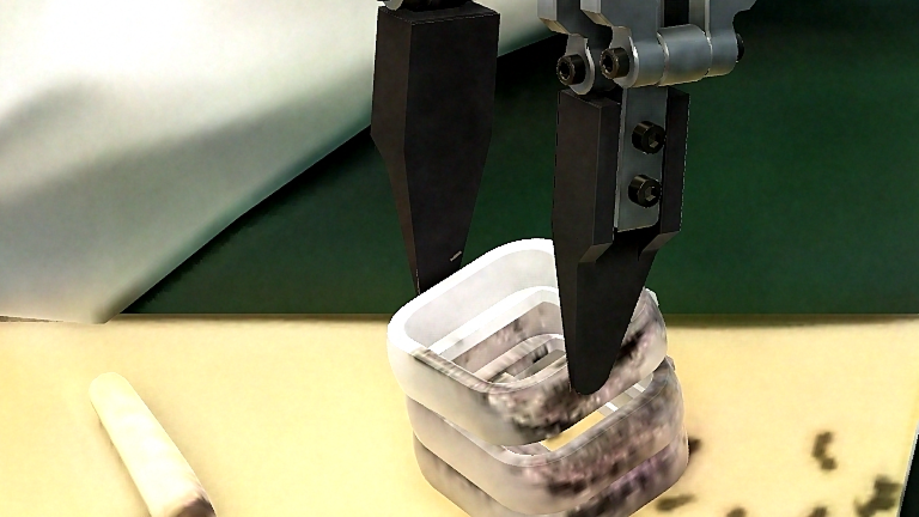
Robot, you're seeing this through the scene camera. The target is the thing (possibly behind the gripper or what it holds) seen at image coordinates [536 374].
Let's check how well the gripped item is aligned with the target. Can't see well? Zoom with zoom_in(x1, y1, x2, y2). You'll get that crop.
zoom_in(250, 77, 690, 517)
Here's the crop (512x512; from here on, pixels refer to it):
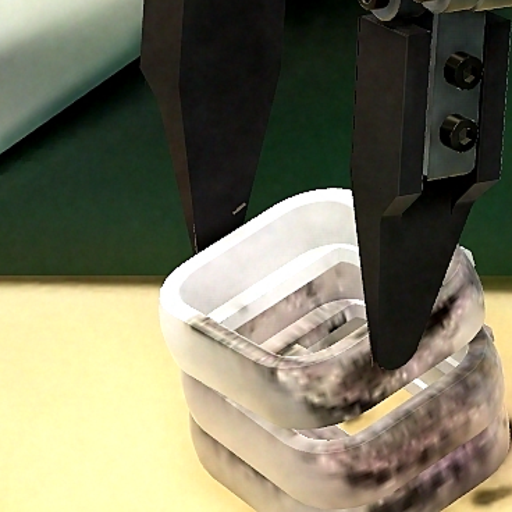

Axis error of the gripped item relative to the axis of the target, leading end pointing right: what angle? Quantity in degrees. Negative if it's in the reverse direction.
4

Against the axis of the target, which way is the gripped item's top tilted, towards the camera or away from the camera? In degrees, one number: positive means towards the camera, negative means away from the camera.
-7

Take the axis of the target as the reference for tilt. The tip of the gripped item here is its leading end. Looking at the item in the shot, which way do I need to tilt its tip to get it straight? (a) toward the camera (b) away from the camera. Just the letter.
b
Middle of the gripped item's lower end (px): (327, 332)
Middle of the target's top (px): (333, 346)
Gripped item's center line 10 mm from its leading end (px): (311, 283)
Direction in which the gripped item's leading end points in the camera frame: [0.28, 0.82, 0.50]
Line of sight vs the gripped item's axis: 58°
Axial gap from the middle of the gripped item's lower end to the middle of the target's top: 4 mm
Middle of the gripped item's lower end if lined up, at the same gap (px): (328, 328)
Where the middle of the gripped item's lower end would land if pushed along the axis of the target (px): (332, 349)
